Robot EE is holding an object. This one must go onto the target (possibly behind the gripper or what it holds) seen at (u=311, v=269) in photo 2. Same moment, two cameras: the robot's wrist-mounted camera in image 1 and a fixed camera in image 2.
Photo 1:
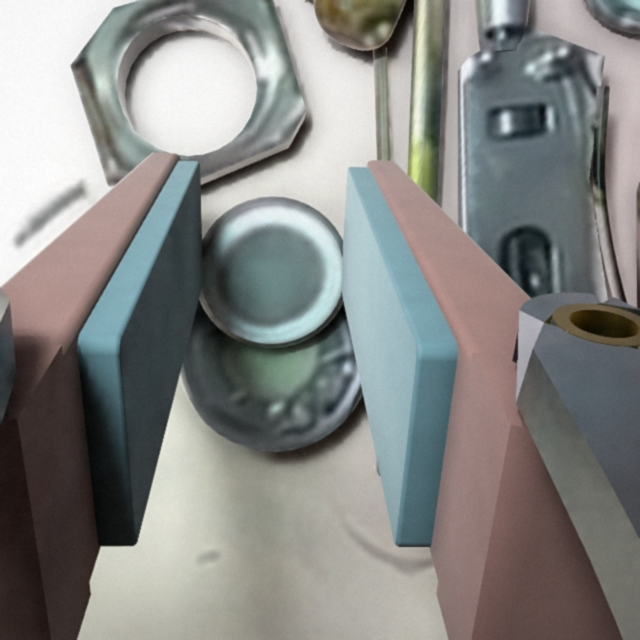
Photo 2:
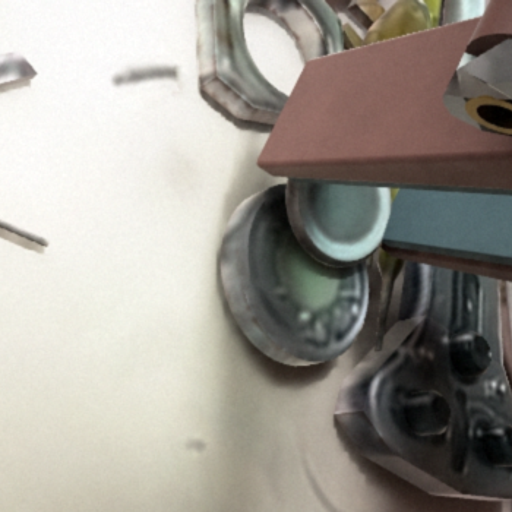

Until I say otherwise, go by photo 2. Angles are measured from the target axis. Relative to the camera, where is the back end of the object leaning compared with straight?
Toward the camera
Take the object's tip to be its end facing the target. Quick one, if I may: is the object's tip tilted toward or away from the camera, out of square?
Away
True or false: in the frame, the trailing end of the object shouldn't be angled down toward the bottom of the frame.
True
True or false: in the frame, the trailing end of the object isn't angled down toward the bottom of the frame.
False
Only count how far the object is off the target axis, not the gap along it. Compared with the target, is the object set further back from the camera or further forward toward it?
Further back
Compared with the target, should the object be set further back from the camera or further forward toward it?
Further forward
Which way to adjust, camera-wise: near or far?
Near.
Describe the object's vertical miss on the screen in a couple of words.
Too far up
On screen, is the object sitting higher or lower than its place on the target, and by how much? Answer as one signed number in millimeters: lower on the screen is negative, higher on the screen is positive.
+9.9 mm
